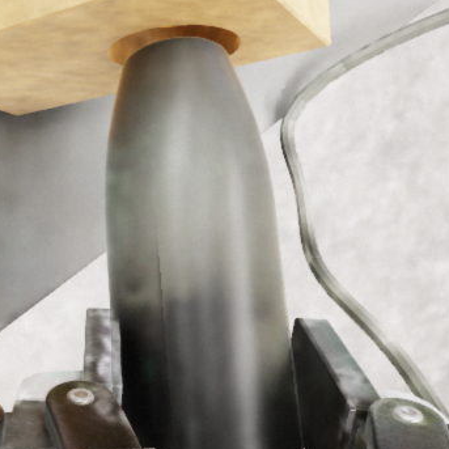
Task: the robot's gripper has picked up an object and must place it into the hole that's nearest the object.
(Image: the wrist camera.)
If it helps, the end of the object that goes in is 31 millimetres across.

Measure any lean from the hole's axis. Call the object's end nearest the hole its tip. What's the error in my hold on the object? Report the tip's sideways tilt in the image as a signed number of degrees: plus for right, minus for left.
-3°

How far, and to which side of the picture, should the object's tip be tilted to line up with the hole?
3° to the right

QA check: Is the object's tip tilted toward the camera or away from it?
The tip is tilted 8° away from the camera.

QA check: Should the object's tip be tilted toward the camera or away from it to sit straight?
The tip should be tilted 8° toward the camera.

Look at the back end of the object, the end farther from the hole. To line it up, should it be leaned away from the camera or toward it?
Away
